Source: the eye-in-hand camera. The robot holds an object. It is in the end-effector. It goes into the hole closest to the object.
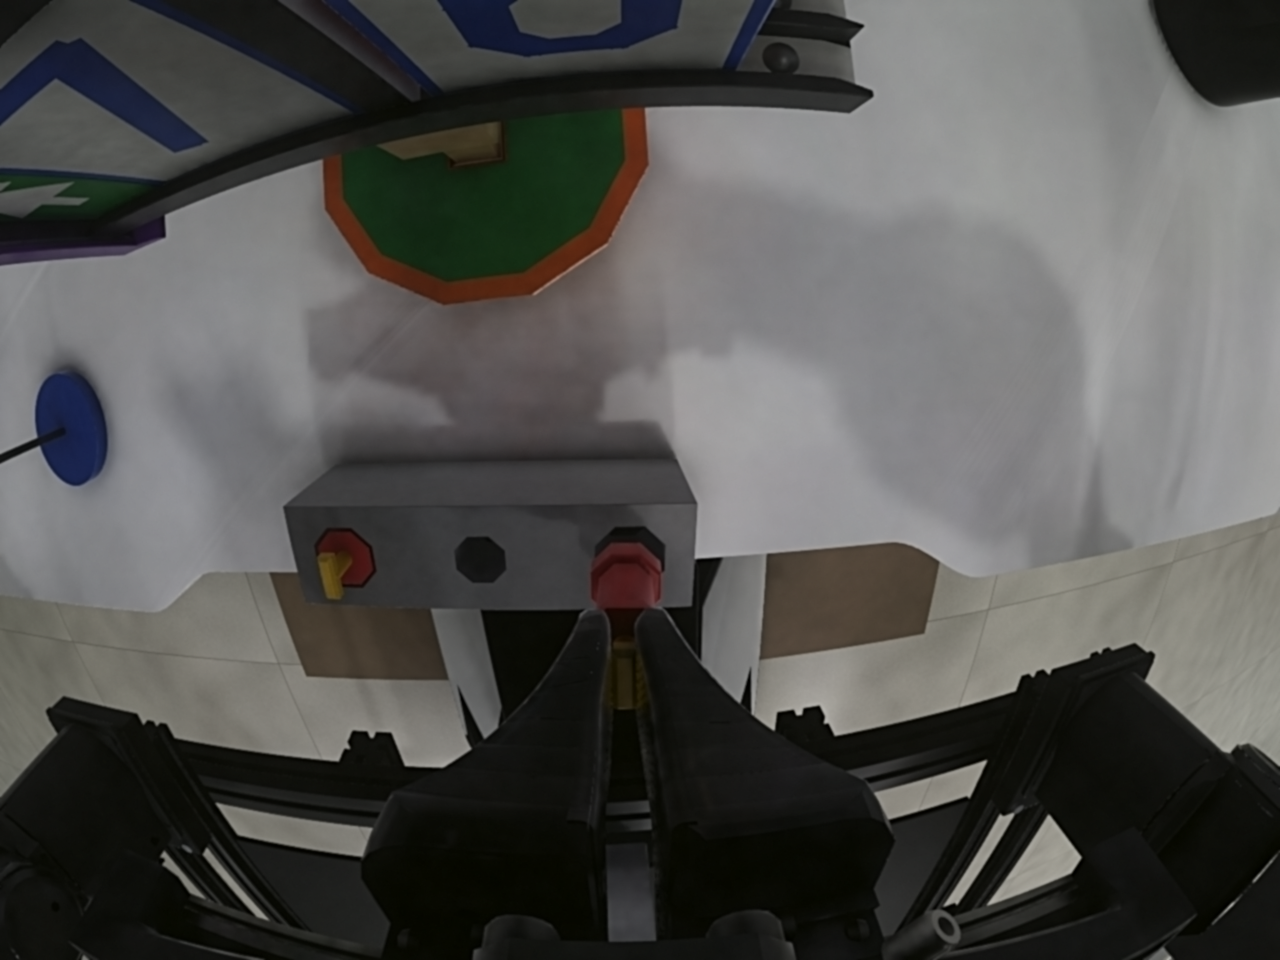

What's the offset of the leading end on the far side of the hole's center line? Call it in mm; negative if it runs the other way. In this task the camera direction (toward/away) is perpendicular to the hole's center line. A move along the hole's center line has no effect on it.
-2.2
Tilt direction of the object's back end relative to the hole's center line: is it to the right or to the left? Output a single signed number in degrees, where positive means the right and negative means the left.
-2.8
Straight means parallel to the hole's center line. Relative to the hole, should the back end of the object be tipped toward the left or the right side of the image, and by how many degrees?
Toward the right side, 2.8 degrees
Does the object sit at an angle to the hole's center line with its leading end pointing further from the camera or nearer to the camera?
further
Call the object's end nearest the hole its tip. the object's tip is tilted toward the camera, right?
no
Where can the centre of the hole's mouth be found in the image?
[630, 558]
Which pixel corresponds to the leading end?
[626, 572]
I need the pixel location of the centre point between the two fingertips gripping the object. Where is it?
[624, 646]
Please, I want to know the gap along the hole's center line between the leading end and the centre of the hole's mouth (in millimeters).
12.6
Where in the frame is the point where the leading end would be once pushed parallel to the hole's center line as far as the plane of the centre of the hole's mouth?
[623, 553]
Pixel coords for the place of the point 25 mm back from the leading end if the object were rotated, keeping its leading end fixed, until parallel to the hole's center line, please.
[631, 621]
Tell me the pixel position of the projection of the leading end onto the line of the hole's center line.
[632, 578]
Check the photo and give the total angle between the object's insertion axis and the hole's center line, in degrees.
6.0
